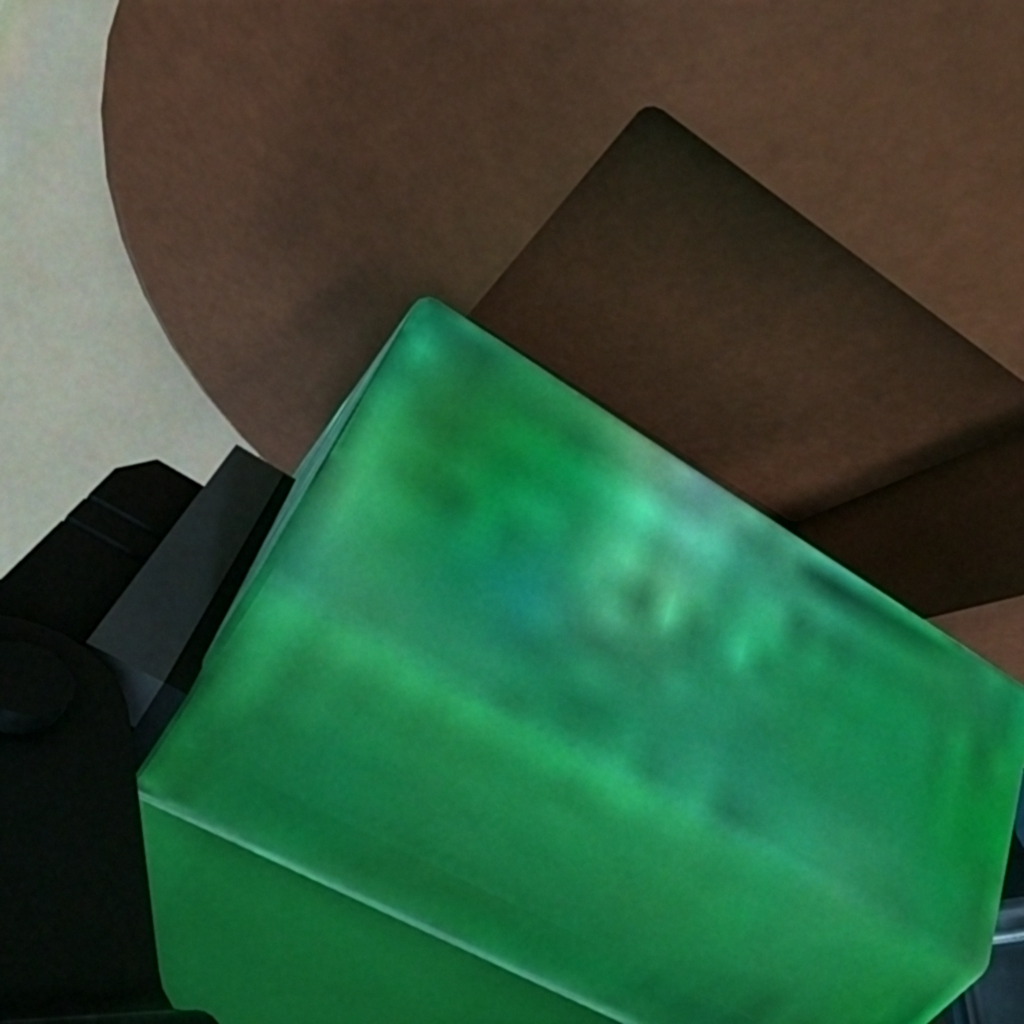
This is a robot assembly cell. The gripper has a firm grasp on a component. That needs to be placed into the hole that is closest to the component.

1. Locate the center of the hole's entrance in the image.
(725, 477)
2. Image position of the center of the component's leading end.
(584, 578)
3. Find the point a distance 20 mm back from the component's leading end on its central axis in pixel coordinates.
(512, 753)
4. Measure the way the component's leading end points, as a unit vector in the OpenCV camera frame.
[0.39, -0.83, 0.40]
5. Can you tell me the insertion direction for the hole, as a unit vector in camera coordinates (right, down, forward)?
[0.33, -0.82, 0.46]
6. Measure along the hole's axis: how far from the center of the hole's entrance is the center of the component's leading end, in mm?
13.6 mm
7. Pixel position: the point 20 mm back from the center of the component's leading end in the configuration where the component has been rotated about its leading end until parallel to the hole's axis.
(523, 755)
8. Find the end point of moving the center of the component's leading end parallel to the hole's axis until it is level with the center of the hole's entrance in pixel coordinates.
(620, 476)
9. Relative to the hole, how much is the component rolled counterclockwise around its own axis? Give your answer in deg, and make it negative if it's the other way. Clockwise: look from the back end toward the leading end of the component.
1
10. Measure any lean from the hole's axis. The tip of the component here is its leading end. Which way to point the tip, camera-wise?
Away from the camera.
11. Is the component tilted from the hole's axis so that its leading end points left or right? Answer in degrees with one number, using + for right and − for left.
3
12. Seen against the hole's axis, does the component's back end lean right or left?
Left
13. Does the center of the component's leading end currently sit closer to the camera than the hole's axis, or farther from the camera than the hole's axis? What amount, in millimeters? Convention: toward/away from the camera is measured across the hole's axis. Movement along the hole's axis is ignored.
5.9 mm farther
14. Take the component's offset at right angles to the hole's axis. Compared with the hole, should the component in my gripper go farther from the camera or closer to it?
It should go closer to the camera.
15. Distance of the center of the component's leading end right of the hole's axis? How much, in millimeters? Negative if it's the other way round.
-10.9
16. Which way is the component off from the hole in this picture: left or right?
left
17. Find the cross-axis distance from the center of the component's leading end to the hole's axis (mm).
12.4
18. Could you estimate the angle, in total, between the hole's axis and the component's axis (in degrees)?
4
